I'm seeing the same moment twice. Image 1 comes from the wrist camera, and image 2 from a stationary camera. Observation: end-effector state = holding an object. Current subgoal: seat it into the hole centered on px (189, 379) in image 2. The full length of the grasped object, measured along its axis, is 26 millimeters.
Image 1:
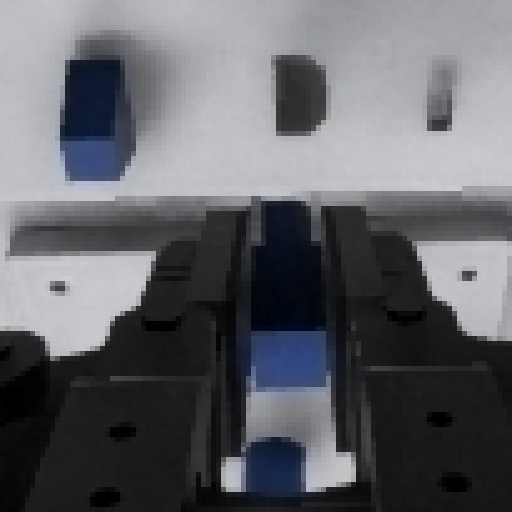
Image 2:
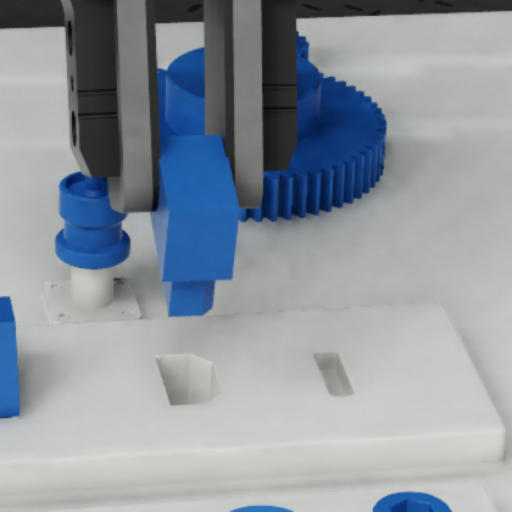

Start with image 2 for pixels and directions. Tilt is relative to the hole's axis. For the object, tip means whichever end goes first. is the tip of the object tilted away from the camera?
yes

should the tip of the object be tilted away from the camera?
no

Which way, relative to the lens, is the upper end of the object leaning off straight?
Toward the lens

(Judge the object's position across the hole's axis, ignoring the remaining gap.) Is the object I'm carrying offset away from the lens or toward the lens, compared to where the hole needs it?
It's offset toward the lens.

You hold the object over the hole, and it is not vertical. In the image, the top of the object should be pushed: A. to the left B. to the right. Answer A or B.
A

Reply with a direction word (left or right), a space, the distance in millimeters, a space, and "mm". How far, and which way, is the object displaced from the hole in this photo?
left 1.2 mm

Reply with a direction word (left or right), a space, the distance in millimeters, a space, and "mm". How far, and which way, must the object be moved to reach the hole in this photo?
right 1.2 mm
